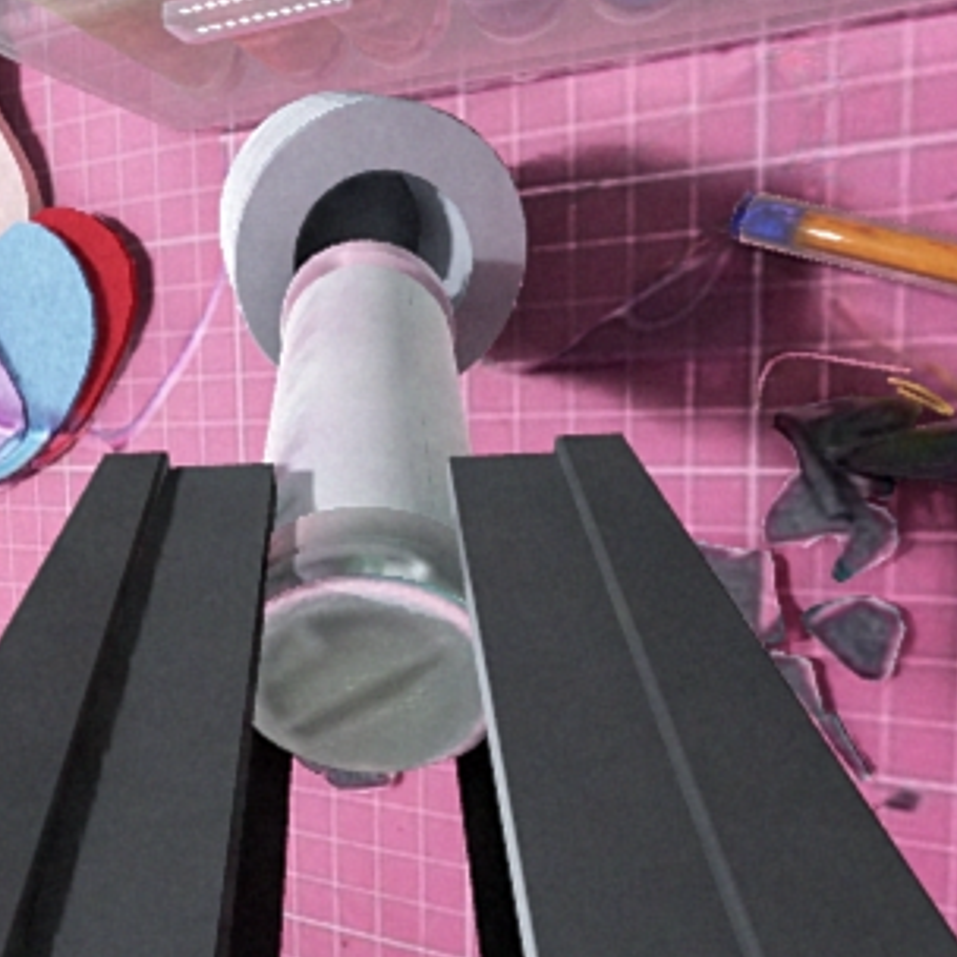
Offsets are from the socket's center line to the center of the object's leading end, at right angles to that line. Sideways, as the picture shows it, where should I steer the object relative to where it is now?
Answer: Further right
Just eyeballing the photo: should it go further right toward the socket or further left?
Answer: It should go further right.
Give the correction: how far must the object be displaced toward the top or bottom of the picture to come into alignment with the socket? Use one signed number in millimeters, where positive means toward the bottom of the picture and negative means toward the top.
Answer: -5 mm
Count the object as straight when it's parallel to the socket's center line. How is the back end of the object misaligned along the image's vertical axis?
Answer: Tilted down
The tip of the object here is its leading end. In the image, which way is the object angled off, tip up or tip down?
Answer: Tip up
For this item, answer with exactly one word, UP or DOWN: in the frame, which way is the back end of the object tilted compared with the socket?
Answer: DOWN
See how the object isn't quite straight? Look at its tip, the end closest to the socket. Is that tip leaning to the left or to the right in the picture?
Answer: Right
